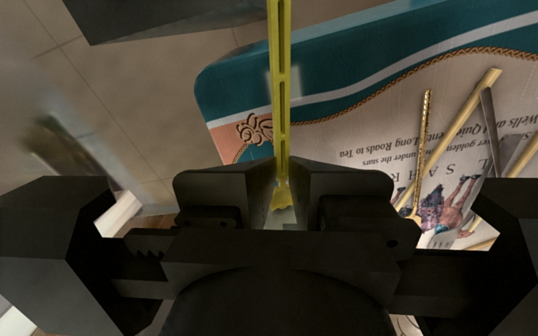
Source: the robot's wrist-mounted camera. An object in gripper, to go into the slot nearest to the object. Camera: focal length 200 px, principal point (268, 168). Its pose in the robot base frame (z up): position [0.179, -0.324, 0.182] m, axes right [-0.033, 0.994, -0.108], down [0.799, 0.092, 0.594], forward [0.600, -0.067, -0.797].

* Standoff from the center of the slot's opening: 8 mm
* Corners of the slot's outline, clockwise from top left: (282, 223), (313, 223), (314, 231), (281, 230)
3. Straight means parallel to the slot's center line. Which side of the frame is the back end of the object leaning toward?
Right
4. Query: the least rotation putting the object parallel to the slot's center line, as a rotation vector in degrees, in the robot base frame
[0, -1, 4]
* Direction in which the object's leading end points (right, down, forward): [0.06, 0.80, 0.60]
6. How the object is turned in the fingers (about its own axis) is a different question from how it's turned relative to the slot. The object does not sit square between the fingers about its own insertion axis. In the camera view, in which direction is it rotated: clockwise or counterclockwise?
Counterclockwise
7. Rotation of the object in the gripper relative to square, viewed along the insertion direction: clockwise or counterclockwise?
Counterclockwise
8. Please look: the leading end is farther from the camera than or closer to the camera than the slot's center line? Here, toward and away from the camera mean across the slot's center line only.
Farther
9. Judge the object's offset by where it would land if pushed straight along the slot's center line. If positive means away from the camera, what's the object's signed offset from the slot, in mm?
+15 mm
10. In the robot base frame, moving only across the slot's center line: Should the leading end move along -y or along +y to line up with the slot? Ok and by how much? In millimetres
12 mm +y
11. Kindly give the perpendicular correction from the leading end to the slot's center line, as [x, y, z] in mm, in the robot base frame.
[-2.0, 12.2, 14.2]
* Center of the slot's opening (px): (297, 227)
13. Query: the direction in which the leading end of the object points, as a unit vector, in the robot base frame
[1.00, 0.09, -0.01]
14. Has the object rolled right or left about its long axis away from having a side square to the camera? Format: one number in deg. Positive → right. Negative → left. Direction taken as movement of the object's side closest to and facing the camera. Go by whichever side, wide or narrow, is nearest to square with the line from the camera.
19
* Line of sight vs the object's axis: 42 deg
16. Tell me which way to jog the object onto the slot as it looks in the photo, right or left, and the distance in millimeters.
Right, 11 millimeters
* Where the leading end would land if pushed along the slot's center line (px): (283, 213)
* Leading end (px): (282, 206)
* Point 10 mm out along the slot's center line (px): (297, 219)
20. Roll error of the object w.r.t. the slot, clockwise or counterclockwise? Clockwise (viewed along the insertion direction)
Counterclockwise
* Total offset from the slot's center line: 19 mm
